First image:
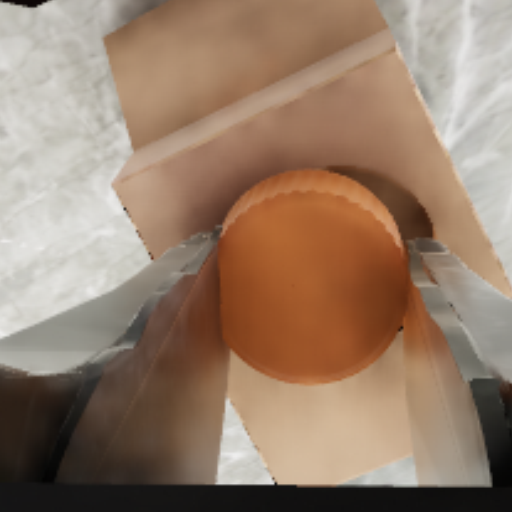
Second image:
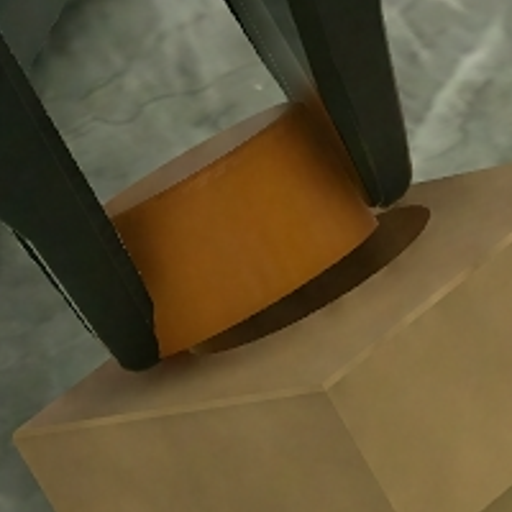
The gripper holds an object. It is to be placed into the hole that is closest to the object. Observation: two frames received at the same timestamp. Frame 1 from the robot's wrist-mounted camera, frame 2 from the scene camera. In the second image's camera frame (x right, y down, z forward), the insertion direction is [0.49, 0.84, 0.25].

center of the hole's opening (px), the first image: [340, 259]
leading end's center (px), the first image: [308, 262]
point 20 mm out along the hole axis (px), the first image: [342, 311]
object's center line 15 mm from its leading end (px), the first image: [307, 290]
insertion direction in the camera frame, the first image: [0.11, -0.26, 0.96]
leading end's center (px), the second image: [261, 289]
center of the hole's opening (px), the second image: [308, 279]
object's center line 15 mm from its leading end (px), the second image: [189, 167]
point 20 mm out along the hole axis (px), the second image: [214, 117]
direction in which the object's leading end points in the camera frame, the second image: [0.50, 0.85, 0.16]
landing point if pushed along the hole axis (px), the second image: [269, 302]
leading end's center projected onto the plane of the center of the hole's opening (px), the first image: [308, 258]
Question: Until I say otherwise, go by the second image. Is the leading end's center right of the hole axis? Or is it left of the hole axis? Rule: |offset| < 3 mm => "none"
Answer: left
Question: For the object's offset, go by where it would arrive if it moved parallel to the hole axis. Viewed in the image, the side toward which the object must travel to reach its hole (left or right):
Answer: Right
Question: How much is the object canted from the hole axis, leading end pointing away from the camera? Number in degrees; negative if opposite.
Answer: -5
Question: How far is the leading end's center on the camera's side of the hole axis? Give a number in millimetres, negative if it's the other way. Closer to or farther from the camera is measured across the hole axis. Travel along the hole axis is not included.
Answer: 0
